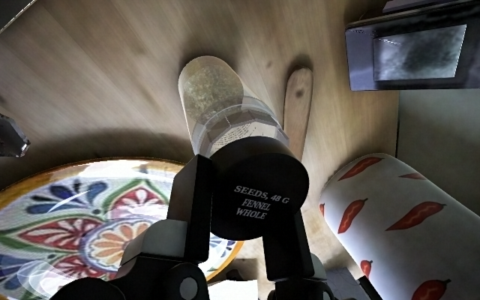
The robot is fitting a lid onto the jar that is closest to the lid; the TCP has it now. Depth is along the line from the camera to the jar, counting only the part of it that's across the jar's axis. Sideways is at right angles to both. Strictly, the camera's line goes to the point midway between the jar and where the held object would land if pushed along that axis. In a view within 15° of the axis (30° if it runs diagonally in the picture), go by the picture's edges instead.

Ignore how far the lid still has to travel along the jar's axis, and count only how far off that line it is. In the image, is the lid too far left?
Yes
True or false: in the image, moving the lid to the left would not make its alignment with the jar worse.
False
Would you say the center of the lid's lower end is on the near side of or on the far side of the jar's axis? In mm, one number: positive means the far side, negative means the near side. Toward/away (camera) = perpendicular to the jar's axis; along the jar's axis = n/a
7.5
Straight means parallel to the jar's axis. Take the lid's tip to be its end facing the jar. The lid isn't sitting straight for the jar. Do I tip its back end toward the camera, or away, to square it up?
Away
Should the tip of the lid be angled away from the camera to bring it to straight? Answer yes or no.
no
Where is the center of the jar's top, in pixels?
[248, 160]
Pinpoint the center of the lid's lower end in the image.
[248, 182]
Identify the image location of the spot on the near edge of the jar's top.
[231, 125]
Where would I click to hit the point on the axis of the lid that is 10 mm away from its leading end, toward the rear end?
[255, 197]
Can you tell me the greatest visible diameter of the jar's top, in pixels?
91 px
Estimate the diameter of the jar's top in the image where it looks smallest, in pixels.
67 px
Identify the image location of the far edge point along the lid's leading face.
[263, 211]
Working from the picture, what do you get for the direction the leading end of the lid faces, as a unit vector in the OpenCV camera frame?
[-0.29, -0.51, 0.81]
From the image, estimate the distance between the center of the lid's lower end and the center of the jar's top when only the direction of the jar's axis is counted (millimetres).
4.6 mm
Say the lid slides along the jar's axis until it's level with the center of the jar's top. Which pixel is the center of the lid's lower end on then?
[244, 175]
